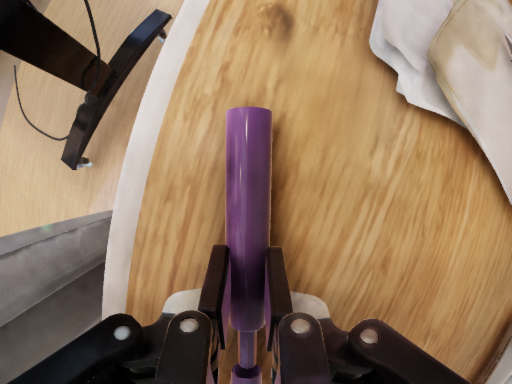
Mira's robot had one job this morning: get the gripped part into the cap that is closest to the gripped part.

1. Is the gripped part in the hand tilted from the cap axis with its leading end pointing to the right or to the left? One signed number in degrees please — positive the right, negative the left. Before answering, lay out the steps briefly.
Leading end at (247, 362)
50 mm back along its center line: (247, 277)
If it were straight, that would be at (249, 276)
The difference has a component of 2.2 px to the left
At about 2.35 px/mm, that's 2.2 / 2.35 = 0.9 mm
Its tail end leans asin(0.9 / 50) = 1° that way, so its leading end points to the right
Answer: +1
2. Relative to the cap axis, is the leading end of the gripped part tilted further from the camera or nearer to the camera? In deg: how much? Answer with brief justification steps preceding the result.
If it were straight, the gripped part would be seen about 48° from end-on
It's seen about 47° from end-on
Its tail end leans 48 - 47 = 1° nearer to the camera, so its leading end points further from the camera
Answer: 1° further
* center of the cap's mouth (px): (246, 369)
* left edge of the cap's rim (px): (233, 369)
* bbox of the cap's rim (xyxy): [233, 361, 259, 378]
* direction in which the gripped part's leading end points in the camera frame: [-0.01, 1.00, 0.08]
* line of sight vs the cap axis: 46°
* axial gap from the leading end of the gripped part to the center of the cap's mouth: 3.2 mm
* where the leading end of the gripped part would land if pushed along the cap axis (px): (247, 367)
